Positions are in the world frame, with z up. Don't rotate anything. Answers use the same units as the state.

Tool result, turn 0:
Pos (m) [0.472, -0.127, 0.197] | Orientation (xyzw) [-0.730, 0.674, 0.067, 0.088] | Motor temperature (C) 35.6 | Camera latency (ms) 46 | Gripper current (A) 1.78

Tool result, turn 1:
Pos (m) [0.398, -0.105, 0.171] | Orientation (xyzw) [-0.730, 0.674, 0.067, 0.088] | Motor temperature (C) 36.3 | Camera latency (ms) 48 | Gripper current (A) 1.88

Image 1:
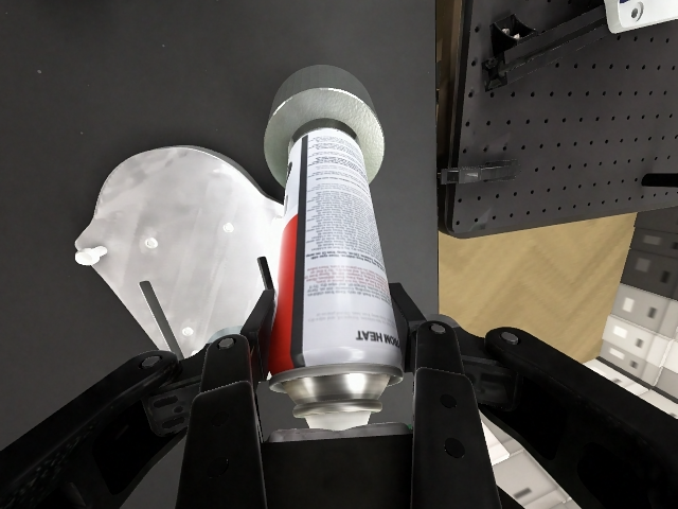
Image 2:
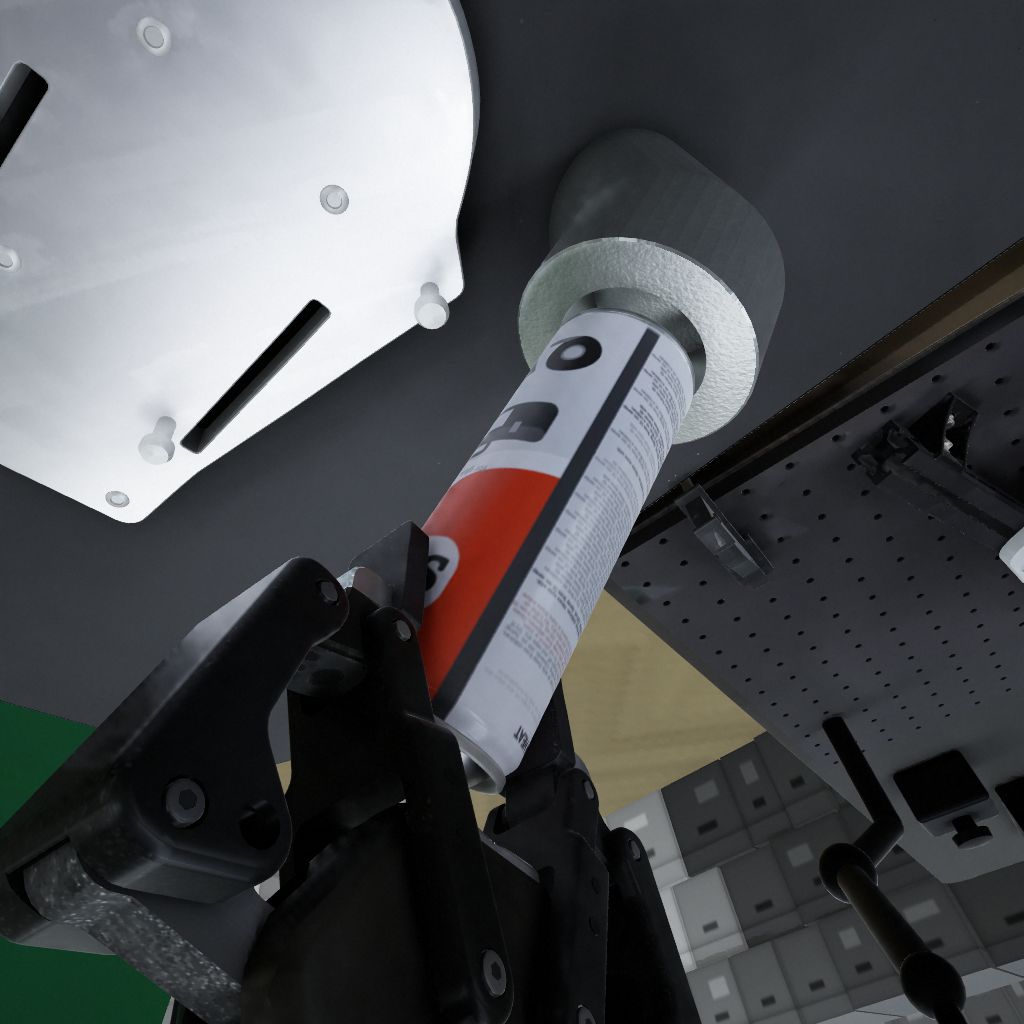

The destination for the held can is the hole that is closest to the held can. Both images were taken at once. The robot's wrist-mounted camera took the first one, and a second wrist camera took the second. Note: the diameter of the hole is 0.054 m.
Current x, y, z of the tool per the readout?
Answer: [0.398, -0.105, 0.171]

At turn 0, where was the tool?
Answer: [0.472, -0.127, 0.197]

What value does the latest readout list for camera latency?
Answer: 48 ms
